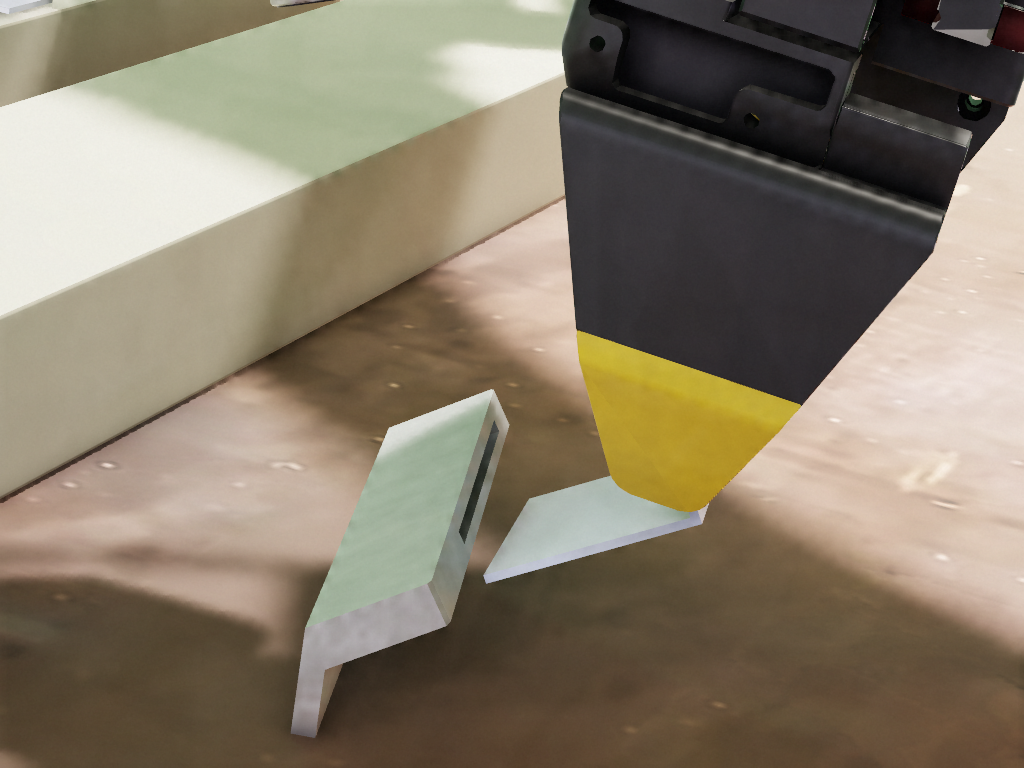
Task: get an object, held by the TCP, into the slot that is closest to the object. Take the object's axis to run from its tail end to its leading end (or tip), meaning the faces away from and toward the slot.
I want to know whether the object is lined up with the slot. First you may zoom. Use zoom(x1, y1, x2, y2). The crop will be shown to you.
zoom(350, 300, 780, 730)
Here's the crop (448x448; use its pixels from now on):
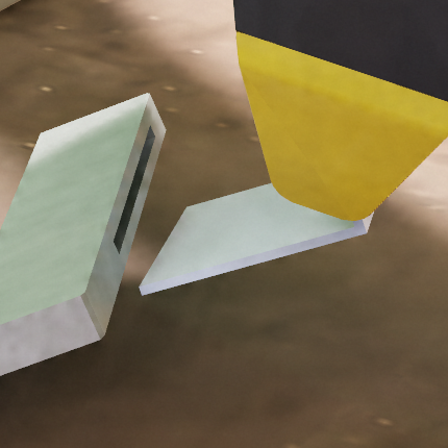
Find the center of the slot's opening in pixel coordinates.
(135, 186)
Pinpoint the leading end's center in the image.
(165, 249)
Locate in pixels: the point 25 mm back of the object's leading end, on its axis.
(306, 207)
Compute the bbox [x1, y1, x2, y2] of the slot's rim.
[113, 124, 155, 254]
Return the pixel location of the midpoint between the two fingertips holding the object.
(341, 168)
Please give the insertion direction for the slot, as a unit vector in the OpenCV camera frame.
[-0.92, 0.35, 0.21]
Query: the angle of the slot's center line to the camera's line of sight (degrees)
77°
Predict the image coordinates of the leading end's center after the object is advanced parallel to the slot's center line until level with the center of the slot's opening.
(155, 252)
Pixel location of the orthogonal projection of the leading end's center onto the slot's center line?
(145, 182)
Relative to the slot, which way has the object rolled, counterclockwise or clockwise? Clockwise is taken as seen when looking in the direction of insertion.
Clockwise
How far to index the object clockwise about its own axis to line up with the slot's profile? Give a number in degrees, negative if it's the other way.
-8
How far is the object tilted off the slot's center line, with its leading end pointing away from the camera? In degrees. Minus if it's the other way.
-1
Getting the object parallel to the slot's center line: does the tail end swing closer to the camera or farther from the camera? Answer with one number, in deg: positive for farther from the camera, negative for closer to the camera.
-1
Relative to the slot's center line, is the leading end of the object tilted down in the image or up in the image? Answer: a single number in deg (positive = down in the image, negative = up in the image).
-4
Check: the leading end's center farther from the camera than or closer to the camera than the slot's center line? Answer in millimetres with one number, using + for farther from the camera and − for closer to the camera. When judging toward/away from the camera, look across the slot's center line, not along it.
-3.0
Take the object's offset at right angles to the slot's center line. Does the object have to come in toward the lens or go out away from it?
out
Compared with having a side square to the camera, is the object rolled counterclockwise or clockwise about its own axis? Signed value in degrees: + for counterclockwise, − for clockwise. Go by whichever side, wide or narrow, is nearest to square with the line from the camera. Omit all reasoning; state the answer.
11
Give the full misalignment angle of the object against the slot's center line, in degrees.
4°
